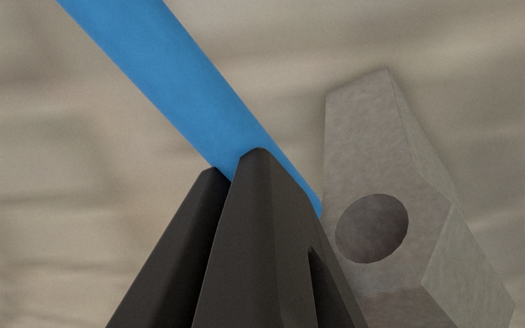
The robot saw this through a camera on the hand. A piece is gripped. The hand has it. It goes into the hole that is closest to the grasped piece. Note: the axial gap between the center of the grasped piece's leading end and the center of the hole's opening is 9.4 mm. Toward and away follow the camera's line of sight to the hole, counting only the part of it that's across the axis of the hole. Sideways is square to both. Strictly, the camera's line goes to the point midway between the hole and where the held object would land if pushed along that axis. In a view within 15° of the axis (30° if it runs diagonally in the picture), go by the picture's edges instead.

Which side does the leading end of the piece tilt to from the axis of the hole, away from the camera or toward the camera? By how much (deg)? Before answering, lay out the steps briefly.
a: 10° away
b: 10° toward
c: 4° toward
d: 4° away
If it were straight, the piece would be seen about 43° from end-on
It's seen about 39° from end-on
Its rear end leans 43 - 39 = 4° toward the camera, so its leading end points away from the camera
Answer: d
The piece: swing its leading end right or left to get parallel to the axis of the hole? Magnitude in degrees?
Right, 3°
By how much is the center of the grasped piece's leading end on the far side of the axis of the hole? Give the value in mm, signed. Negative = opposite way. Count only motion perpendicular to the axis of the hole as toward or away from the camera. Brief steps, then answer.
Leading end at [297, 216], hole at [370, 227]
Gap along the axis ≈ 9.4 mm
Pushed straight in, it lands at [323, 242]
Its miss has a component of 21.2 px away from the camera
Scale that way ≈ 4.52 px/mm
Offset = 21.2 / 4.52 = 4.7 mm
Answer: 4.7
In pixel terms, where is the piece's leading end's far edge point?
[283, 200]
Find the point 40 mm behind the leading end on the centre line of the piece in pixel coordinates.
[157, 54]
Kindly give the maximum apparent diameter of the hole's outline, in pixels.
79 px
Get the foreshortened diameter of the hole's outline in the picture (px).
63 px
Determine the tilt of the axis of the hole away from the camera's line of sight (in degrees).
38°
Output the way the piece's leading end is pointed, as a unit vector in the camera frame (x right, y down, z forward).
[0.46, 0.54, 0.71]
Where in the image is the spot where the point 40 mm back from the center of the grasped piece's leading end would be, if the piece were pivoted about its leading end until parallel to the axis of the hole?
[136, 56]
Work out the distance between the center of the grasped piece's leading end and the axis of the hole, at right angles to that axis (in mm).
9.1 mm
